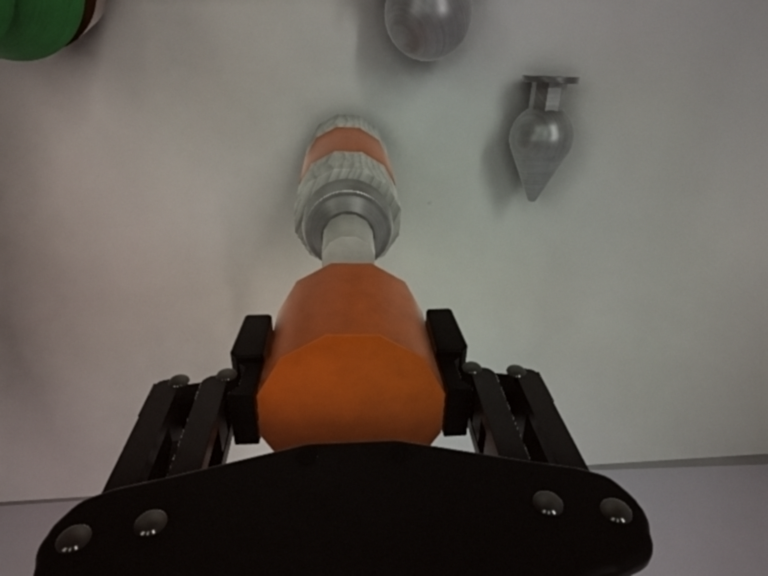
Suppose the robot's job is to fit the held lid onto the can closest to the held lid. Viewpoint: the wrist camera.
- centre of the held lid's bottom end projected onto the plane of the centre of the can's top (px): (349, 278)
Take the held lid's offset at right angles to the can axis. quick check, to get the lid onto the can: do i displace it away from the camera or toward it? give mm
toward the camera, 6.7 mm
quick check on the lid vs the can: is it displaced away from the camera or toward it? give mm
away from the camera, 6.7 mm
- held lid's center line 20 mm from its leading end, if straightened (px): (351, 372)
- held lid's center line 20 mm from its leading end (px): (351, 365)
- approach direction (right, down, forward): [-0.07, -0.51, 0.86]
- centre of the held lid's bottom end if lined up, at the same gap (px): (349, 309)
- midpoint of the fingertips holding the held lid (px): (350, 345)
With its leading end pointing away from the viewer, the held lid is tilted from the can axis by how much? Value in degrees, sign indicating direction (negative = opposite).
5.7
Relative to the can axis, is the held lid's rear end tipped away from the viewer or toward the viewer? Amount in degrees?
toward, 5.7°
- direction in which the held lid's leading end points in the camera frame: [-0.06, -0.42, 0.90]
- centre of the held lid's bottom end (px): (350, 328)
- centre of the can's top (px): (348, 261)
